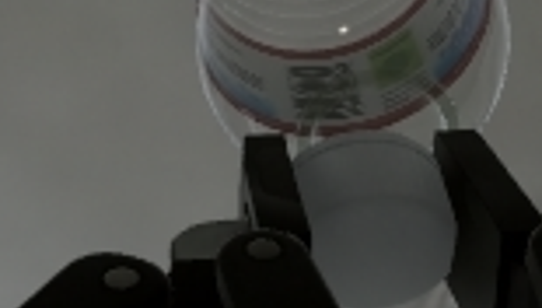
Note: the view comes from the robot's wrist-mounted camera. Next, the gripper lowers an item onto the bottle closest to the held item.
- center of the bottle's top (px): (377, 140)
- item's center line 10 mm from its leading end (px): (366, 236)
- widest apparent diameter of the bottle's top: 167 px
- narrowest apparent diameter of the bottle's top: 127 px
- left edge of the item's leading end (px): (275, 215)
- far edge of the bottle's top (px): (393, 199)
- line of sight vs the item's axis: 43°
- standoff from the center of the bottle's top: 16.3 mm
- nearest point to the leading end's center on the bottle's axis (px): (395, 197)
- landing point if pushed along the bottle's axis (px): (341, 137)
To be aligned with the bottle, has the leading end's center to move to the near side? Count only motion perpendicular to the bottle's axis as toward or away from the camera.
no
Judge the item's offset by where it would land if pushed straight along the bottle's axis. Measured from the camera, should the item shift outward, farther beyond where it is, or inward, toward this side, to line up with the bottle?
Outward
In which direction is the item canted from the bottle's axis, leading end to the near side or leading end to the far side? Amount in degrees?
2° to the near side
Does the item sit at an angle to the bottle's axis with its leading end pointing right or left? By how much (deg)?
1° right
